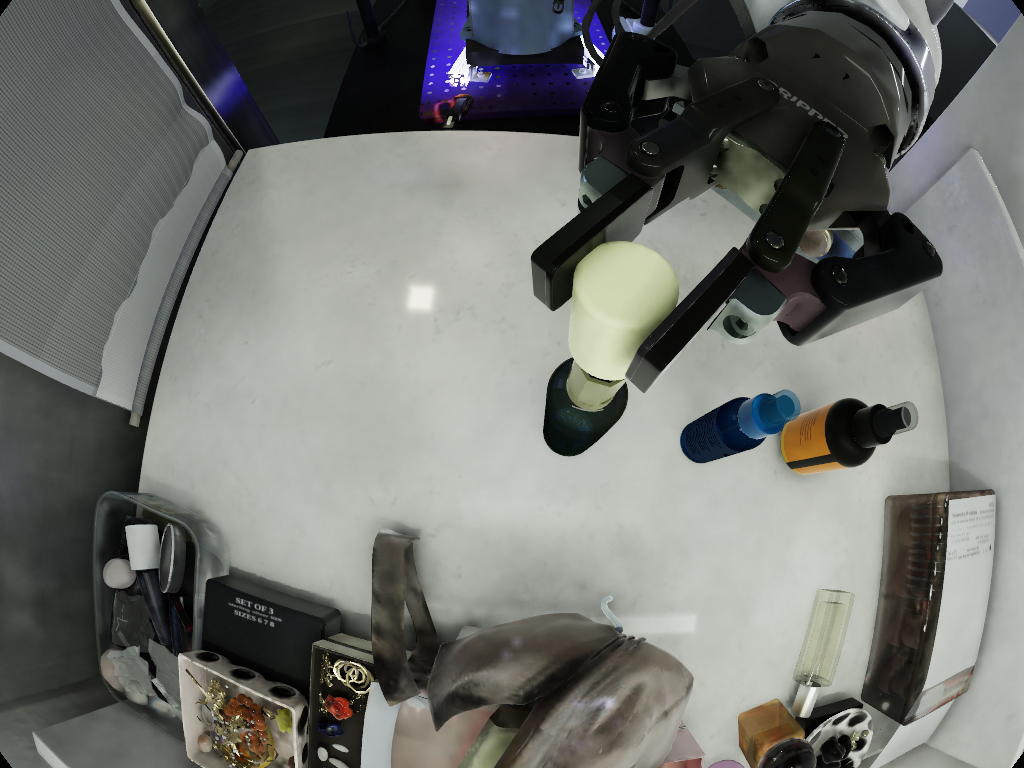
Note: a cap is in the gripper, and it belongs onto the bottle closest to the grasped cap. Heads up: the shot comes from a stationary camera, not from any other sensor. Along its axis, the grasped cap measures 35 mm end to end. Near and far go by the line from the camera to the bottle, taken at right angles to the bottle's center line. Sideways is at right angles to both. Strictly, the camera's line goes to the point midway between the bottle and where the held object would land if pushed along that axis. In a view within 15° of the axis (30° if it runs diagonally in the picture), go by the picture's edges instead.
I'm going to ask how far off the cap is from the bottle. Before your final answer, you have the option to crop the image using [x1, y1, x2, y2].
[500, 260, 670, 430]
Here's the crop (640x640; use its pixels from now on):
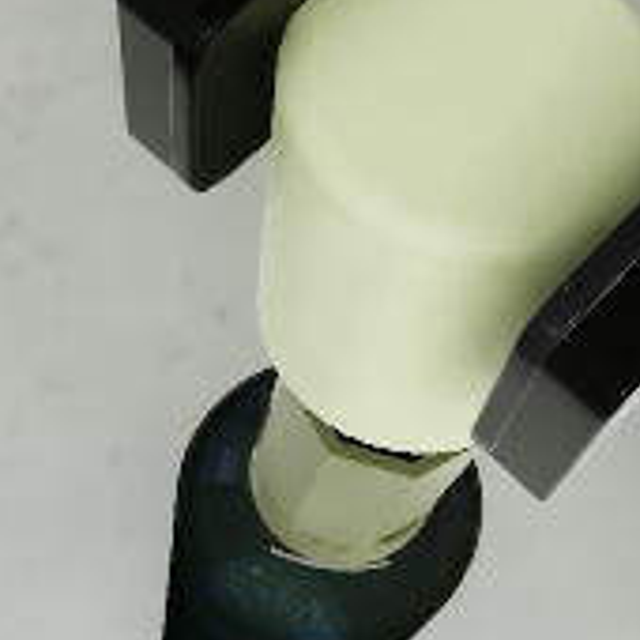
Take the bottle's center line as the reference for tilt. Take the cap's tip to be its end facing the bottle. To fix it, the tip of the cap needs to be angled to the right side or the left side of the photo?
It needs to be angled to the left side.
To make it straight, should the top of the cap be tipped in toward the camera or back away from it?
It should be tipped 3 degrees in toward the camera.
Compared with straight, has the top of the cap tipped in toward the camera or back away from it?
It has tipped 3 degrees back away from the camera.
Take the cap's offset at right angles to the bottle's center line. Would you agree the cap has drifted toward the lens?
Yes
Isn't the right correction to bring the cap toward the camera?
No
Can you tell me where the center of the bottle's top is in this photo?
(398, 366)
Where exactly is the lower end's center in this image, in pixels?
(413, 313)
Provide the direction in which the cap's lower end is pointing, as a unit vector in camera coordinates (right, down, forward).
[0.05, 0.33, 0.94]
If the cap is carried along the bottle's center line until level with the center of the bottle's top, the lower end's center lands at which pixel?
(376, 382)
